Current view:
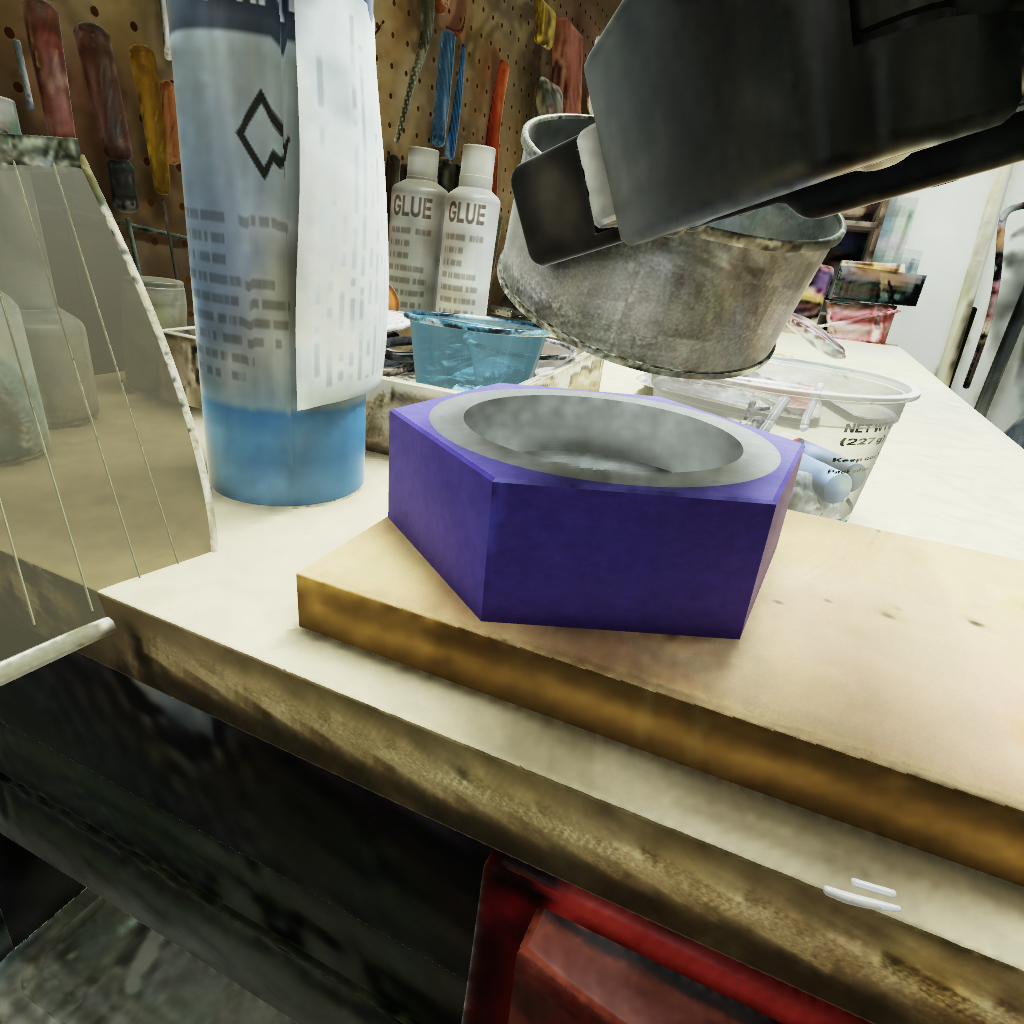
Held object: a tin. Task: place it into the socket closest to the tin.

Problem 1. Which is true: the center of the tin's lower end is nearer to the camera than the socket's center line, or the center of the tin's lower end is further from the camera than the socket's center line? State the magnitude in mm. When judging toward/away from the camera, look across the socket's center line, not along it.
5 mm further

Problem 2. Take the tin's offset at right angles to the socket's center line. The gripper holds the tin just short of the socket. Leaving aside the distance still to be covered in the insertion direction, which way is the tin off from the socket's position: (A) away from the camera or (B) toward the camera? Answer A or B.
A

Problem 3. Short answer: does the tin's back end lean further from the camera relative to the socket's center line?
No

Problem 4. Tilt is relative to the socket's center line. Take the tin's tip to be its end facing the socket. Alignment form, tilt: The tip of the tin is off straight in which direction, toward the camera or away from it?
The tip is off straight by 20° away from the camera.

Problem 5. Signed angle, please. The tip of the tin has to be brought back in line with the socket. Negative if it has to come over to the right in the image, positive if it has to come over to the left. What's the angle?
-11°

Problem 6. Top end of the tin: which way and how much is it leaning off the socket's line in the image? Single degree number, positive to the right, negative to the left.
11°

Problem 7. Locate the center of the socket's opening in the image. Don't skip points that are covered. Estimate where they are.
(600, 426)

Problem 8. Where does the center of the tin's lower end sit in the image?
(635, 299)

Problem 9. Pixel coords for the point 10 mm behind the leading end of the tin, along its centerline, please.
(648, 266)

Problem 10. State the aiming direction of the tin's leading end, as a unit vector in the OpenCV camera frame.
[-0.21, 0.70, 0.68]

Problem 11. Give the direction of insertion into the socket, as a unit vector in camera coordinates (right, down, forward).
[-0.09, 0.92, 0.38]

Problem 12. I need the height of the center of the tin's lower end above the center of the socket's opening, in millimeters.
38

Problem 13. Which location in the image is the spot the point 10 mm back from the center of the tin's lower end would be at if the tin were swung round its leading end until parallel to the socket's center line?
(641, 263)

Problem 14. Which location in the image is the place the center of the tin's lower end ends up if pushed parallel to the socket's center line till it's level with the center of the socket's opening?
(616, 424)
